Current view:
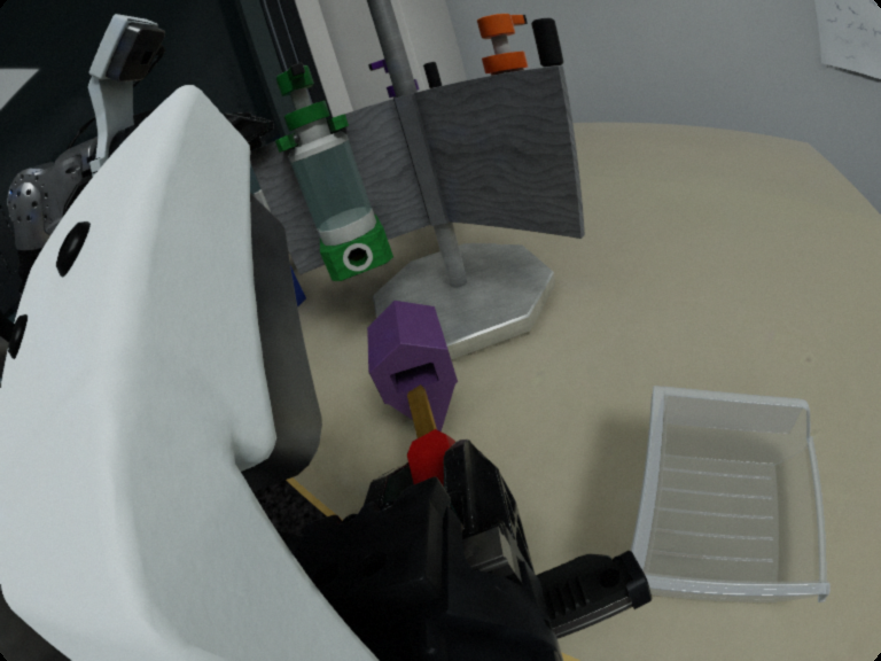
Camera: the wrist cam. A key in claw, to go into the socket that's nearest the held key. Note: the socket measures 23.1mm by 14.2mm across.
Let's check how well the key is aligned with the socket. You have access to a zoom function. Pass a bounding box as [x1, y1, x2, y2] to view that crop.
[280, 300, 510, 530]
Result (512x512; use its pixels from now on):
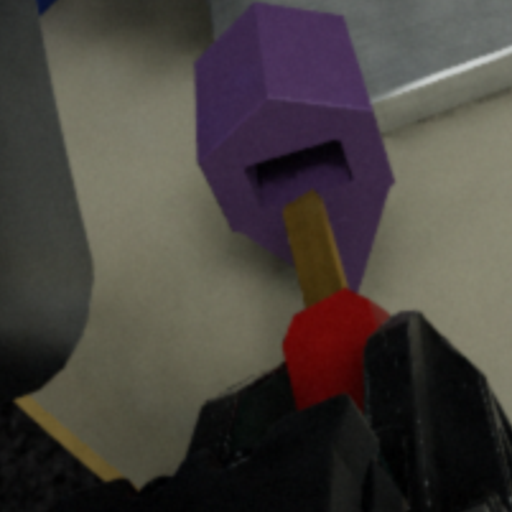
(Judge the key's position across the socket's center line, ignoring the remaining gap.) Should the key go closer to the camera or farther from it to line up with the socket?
Farther
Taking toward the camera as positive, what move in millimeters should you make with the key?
-6.7 mm
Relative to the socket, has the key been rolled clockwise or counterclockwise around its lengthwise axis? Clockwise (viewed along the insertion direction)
counterclockwise
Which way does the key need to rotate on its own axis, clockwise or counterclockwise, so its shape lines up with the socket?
clockwise
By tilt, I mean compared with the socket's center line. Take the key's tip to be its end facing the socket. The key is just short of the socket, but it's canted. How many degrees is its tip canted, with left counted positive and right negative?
+3°
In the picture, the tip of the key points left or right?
left
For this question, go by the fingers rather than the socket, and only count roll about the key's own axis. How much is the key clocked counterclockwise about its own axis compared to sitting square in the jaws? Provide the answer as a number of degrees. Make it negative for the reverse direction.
8
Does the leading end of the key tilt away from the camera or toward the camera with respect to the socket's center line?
toward
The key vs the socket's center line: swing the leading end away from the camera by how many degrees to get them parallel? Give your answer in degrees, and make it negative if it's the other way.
7
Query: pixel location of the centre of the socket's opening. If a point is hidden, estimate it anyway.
(299, 174)
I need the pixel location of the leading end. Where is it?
(300, 198)
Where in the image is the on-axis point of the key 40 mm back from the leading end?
(343, 359)
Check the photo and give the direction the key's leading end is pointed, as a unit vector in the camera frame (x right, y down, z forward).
[-0.24, -0.64, 0.73]
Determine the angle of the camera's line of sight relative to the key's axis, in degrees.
51°
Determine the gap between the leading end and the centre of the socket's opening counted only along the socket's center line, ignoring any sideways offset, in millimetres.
15.1 mm
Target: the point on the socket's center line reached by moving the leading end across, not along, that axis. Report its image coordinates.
(307, 219)
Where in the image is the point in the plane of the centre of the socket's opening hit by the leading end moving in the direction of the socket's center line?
(292, 153)
